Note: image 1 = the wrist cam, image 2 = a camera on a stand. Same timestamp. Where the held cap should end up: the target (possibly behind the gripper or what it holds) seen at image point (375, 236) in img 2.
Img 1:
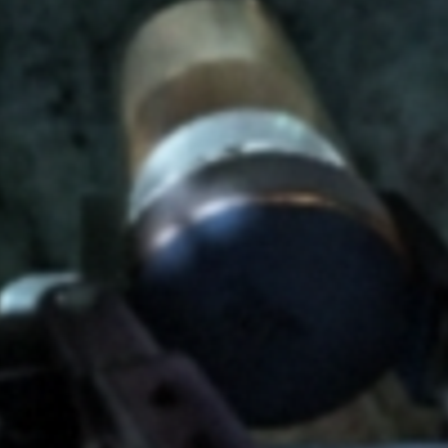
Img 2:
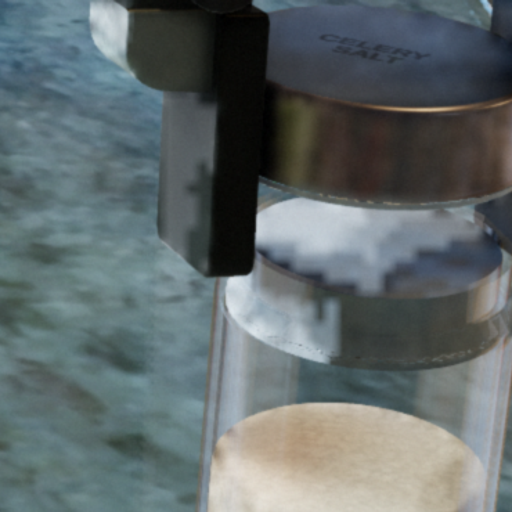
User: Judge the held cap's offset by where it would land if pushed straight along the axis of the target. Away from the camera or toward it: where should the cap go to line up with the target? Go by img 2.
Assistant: Toward it
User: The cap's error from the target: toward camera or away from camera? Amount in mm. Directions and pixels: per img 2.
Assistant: Away from camera, 1 mm.
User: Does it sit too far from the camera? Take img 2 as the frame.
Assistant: Yes.
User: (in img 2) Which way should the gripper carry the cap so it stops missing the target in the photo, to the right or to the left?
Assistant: It should carry it to the right.
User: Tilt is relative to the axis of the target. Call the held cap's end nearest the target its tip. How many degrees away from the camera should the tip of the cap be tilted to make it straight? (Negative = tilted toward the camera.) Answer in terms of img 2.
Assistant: 2°
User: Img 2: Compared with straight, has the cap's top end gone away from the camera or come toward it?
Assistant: Away
